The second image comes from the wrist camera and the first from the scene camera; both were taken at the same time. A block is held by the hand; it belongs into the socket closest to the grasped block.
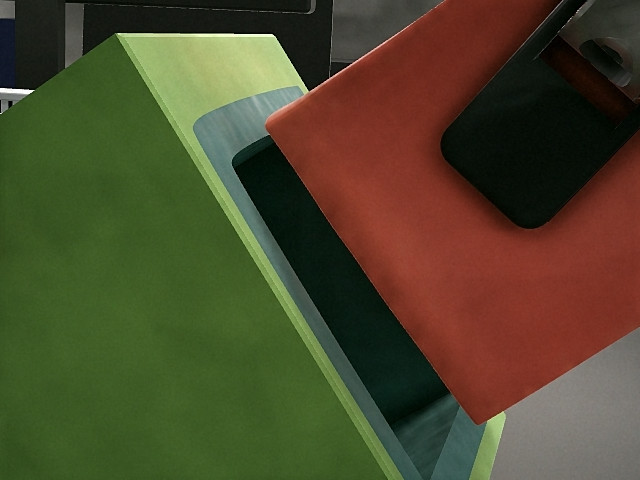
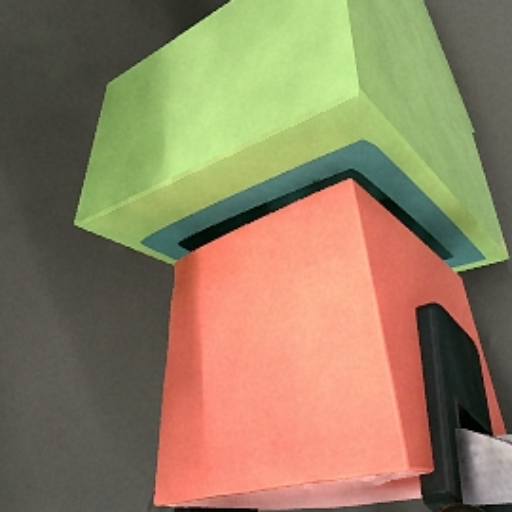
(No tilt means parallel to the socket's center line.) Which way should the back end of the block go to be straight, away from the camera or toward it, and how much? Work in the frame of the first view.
Toward the camera, 2 degrees.
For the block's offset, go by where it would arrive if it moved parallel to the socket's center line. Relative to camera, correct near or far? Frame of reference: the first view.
Near
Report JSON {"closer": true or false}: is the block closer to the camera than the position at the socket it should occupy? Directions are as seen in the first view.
{"closer": false}
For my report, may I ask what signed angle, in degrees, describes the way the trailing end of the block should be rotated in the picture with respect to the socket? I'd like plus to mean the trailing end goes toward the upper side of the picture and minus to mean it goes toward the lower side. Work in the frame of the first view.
-4°
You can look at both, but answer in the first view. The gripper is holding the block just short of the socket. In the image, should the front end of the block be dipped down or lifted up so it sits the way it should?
up
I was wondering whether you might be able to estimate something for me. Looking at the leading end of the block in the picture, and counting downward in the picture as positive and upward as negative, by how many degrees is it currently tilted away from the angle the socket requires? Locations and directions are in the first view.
+4°
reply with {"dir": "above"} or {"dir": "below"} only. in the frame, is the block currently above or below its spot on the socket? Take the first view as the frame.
{"dir": "above"}
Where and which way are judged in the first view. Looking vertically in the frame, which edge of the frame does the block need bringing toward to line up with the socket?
The bottom edge
